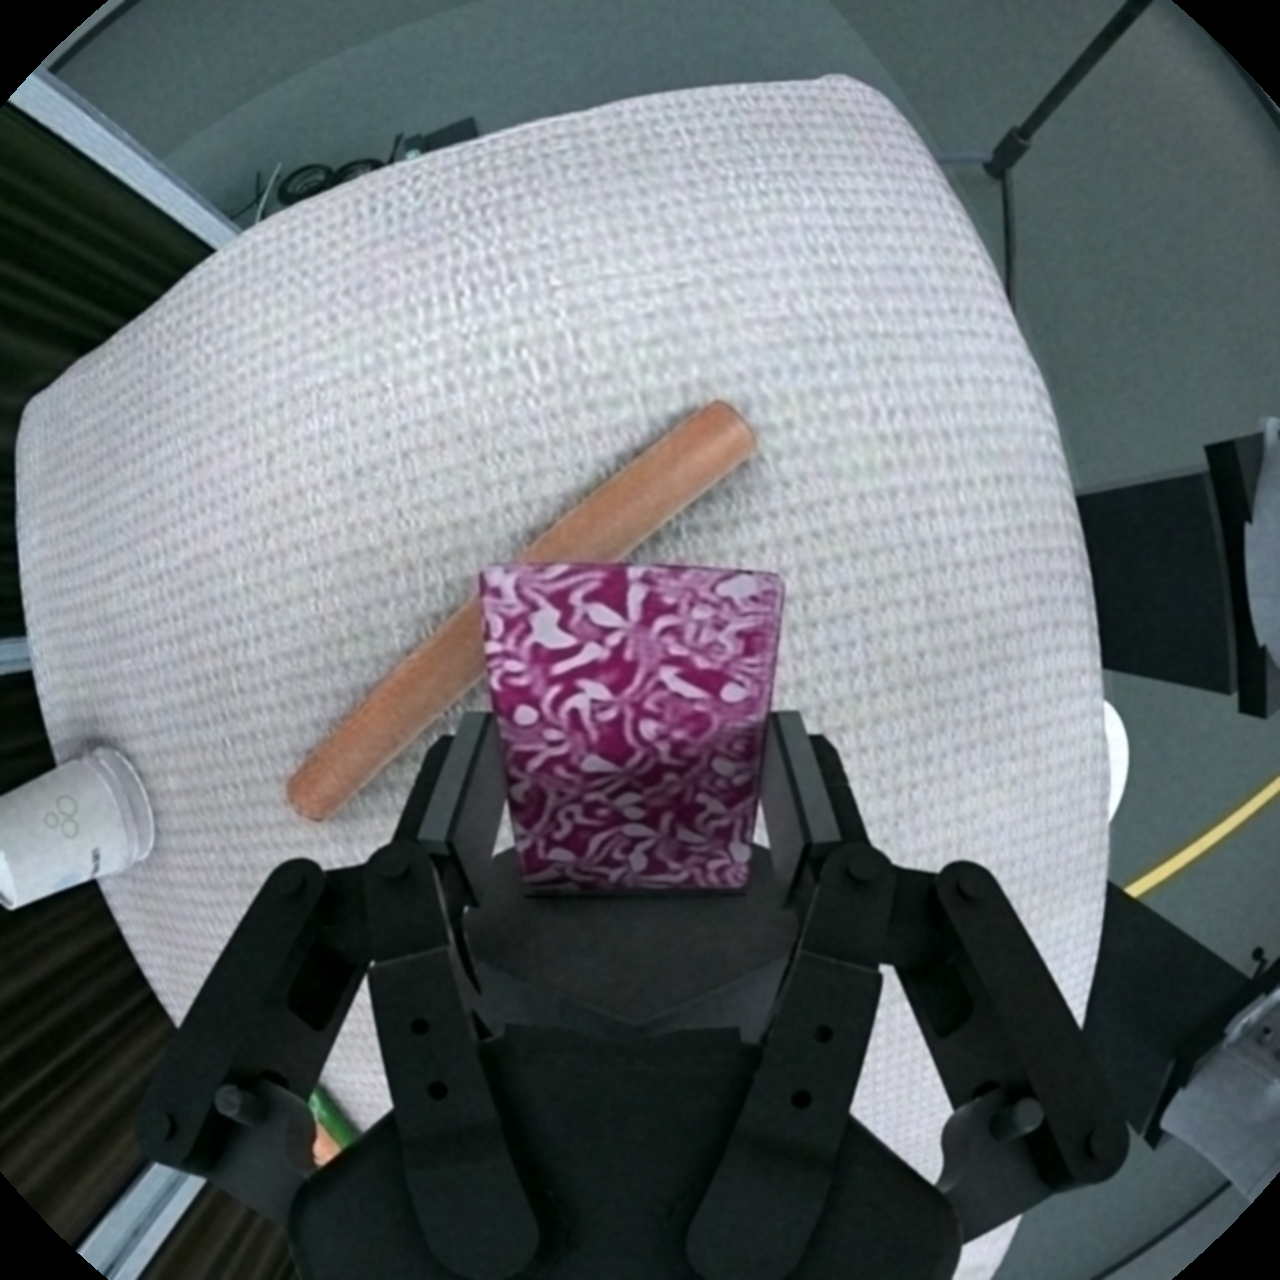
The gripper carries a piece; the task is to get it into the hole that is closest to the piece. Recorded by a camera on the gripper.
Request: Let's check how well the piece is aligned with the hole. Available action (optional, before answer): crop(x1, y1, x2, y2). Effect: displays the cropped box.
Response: crop(310, 550, 810, 1050)
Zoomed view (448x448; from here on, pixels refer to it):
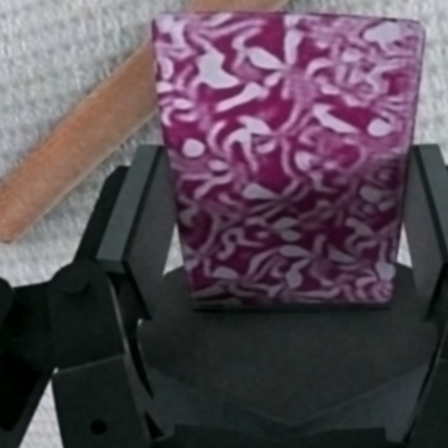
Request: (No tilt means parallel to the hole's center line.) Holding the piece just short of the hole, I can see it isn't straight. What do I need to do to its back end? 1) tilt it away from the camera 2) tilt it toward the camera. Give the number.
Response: 1
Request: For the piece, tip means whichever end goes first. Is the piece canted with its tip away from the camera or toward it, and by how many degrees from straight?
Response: Tip away from the camera, 18.0°
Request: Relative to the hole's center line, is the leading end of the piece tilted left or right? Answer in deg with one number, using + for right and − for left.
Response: 0.9
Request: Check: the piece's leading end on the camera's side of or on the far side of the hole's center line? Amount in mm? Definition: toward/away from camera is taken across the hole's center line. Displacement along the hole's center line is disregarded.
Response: camera's side, 0.6 mm
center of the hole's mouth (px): (291, 310)
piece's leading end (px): (292, 306)
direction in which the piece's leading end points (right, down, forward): [0.02, 0.92, 0.39]
